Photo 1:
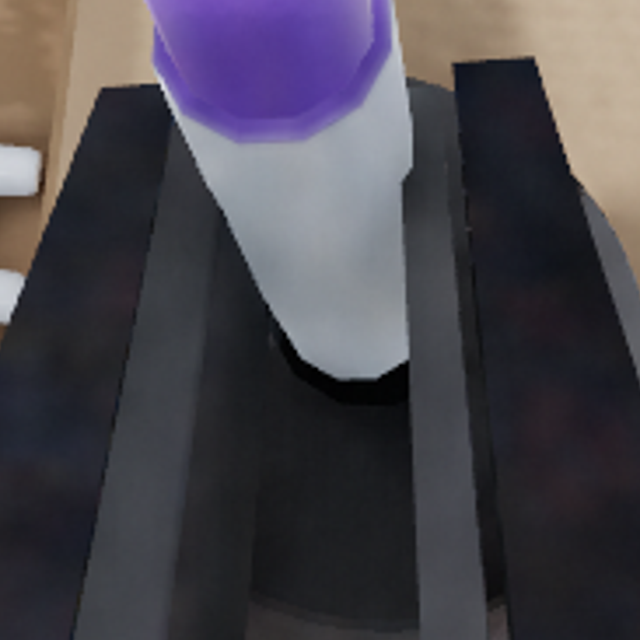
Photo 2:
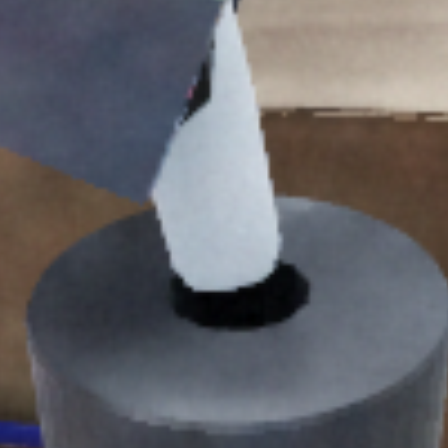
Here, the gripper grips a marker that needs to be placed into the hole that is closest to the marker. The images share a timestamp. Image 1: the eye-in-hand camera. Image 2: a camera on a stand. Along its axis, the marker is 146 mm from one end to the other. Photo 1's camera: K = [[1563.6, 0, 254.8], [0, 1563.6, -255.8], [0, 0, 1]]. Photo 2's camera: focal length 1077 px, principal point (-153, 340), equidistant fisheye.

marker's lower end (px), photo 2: (231, 274)
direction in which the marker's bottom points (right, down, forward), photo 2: [0.30, 0.91, 0.27]
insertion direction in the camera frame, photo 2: [0.22, 0.83, 0.51]
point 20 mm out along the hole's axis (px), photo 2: (221, 48)
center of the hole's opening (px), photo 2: (238, 290)
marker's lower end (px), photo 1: (357, 310)
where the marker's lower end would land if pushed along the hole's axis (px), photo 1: (355, 318)
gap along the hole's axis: 1.1 mm
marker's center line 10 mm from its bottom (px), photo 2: (204, 153)
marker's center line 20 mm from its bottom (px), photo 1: (323, 197)
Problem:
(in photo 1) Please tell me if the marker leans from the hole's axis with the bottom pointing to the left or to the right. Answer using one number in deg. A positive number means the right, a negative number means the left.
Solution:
+8.0
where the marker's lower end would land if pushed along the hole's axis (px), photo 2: (231, 286)
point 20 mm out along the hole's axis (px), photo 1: (404, 130)
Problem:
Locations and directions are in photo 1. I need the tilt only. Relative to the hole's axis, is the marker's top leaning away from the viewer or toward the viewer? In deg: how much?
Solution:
12.8 degrees toward
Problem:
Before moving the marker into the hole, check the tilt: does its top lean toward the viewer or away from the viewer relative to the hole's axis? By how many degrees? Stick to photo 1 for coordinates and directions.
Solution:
12.8 degrees toward
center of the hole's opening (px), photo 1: (364, 309)
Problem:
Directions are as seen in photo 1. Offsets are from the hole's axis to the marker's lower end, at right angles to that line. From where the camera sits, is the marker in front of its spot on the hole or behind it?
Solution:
in front
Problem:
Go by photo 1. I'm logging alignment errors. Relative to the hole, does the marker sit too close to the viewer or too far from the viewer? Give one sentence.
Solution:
It sits too close to the viewer.
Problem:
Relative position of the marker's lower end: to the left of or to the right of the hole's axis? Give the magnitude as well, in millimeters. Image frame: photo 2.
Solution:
0.5 mm left
